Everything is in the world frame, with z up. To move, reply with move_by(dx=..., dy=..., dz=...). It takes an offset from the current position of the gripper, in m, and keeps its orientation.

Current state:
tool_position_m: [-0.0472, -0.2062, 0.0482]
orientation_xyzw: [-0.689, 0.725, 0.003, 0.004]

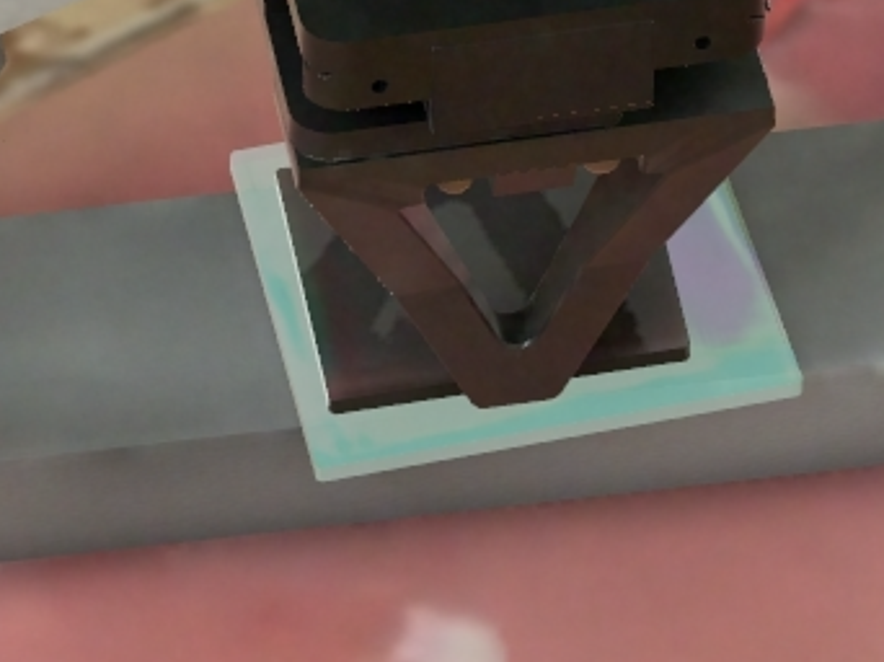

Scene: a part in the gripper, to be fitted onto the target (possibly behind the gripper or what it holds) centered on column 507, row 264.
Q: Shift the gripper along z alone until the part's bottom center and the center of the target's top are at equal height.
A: move_by(dx=0.0000, dy=0.0000, dz=-0.0111)
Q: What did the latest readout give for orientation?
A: [-0.689, 0.725, 0.003, 0.004]
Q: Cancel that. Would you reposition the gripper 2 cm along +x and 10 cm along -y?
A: move_by(dx=0.0200, dy=-0.1000, dz=0.0000)
